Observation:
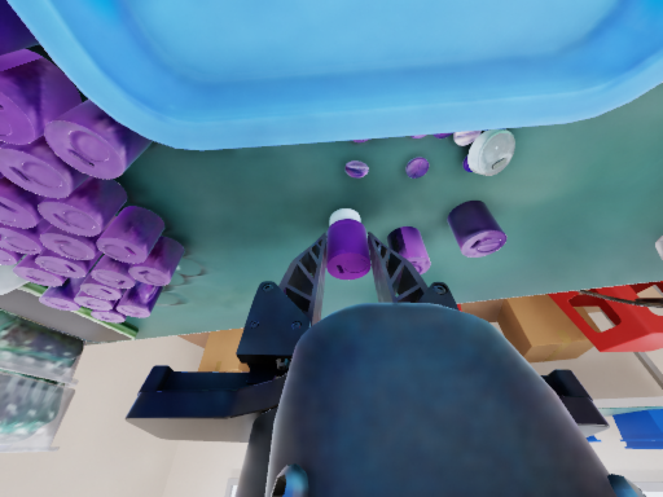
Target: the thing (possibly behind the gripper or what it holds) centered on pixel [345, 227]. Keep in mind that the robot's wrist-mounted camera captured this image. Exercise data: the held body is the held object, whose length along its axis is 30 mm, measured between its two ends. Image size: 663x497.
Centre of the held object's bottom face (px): (346, 233)
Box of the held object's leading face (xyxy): [327, 218, 366, 246]
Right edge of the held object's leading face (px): (366, 231)
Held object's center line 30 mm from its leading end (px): (348, 267)
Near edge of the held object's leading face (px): (345, 218)
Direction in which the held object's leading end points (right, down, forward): [-0.01, -0.74, 0.67]
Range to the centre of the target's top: 17.4 cm
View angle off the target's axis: 45°
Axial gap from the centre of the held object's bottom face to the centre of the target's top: 8.4 mm
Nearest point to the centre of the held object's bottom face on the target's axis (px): (346, 235)
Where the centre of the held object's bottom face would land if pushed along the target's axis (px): (345, 224)
